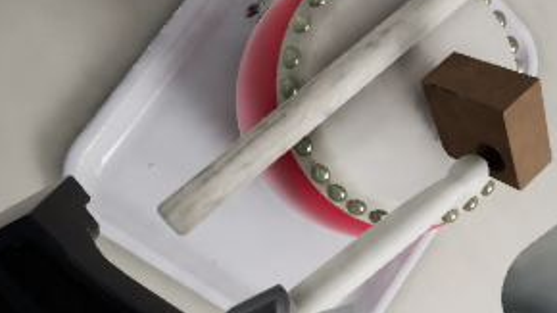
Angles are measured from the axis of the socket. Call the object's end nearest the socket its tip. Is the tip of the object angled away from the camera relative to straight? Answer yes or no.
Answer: yes
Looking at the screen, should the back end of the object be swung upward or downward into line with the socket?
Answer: downward
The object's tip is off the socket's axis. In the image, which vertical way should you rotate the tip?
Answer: Up
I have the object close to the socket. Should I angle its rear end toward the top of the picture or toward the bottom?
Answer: Bottom
